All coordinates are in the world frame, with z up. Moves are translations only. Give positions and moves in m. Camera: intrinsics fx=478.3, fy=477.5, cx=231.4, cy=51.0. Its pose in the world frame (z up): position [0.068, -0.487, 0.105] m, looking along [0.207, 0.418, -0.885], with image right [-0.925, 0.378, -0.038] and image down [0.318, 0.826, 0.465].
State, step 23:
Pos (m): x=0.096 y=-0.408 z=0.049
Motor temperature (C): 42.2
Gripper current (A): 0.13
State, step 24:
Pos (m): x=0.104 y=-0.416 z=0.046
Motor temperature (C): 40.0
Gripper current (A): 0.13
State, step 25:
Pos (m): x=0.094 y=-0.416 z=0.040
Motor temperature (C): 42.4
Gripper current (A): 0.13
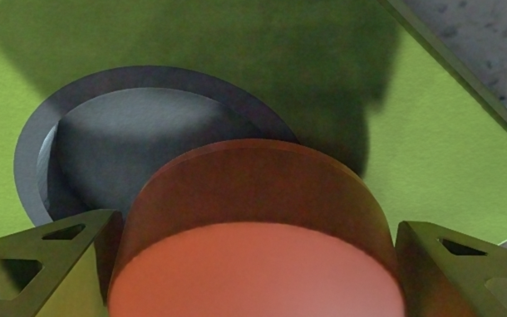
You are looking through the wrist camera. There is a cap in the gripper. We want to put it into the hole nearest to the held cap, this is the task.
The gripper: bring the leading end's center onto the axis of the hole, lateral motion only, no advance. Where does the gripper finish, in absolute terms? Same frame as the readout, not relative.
x=0.110 y=-0.428 z=0.040
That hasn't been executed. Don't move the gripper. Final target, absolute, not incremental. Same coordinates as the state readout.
x=0.094 y=-0.416 z=0.040
